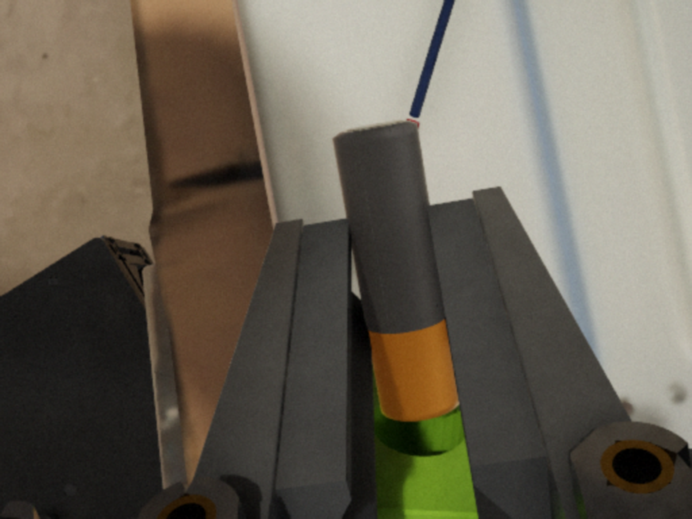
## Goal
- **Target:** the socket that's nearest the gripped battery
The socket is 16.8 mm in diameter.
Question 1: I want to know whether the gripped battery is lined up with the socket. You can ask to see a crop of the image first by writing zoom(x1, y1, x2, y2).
zoom(220, 129, 610, 519)
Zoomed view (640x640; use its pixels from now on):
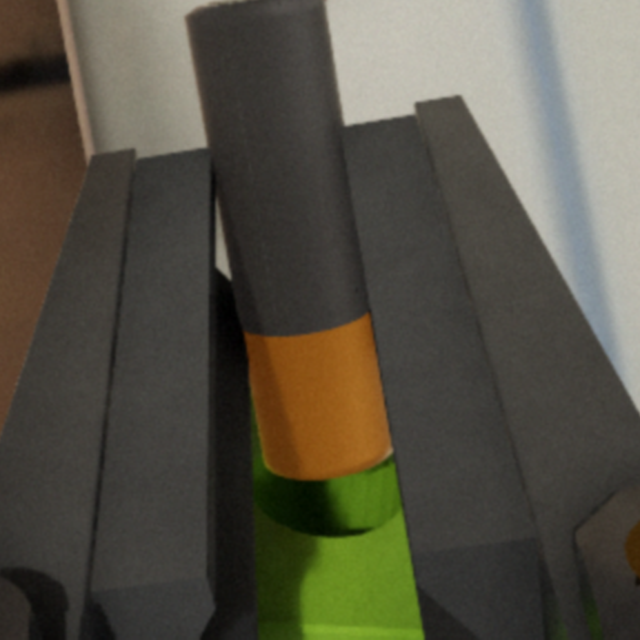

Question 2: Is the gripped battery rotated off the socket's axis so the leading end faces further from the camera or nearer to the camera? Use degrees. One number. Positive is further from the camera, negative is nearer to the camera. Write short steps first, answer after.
If it were straight, the gripped battery would be seen about 51° from end-on
It's seen about 66° from end-on
Its tail end leans 66 - 51 = 15° further from the camera, so its leading end points nearer to the camera
Answer: -15

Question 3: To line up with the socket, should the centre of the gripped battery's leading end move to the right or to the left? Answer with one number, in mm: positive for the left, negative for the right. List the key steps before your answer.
Leading end at (331, 466), socket at (326, 483)
Gap along the axis ≈ 2.7 mm
Pushed straight in, it lands at (330, 486)
Its miss has a component of 3.8 px to the right
Scale that way ≈ 9.35 px/mm
Offset = 3.8 / 9.35 = 0.4 mm
Answer: +0.4

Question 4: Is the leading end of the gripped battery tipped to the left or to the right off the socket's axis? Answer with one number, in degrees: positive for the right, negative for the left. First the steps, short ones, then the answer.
Leading end at (331, 466)
30 mm back along its center line: (286, 195)
If it were straight, that would be at (351, 218)
The difference has a component of 68.4 px to the left
At about 10.19 px/mm, that's 68.4 / 10.19 = 6.7 mm
Its tail end leans asin(6.7 / 30) = 13° that way, so its leading end points to the right
Answer: +13
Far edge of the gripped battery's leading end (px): (336, 442)
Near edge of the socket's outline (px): (322, 537)
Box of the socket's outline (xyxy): [248, 435, 405, 537]
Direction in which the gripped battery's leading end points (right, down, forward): [0.18, 0.96, 0.21]
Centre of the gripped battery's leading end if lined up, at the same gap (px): (327, 464)
